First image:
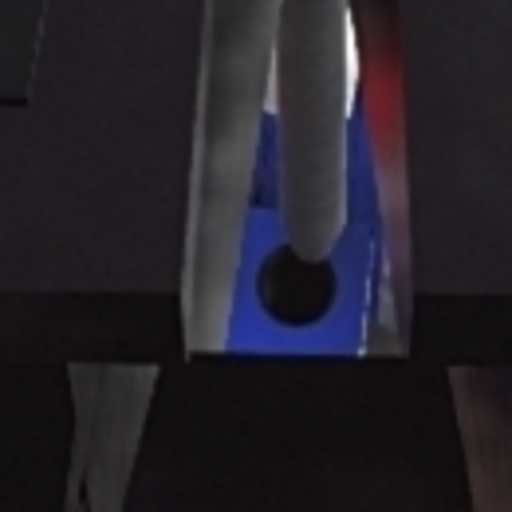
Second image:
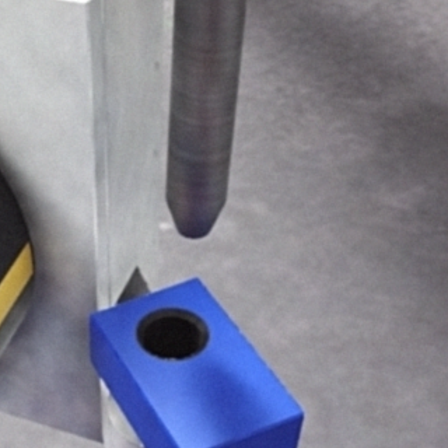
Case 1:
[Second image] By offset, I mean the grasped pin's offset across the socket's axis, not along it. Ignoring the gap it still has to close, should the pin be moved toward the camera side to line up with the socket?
Yes

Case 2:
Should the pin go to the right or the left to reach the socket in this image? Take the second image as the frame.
The left

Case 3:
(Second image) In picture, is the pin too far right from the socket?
Yes

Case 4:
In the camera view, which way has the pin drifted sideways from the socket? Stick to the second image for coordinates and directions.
To the right
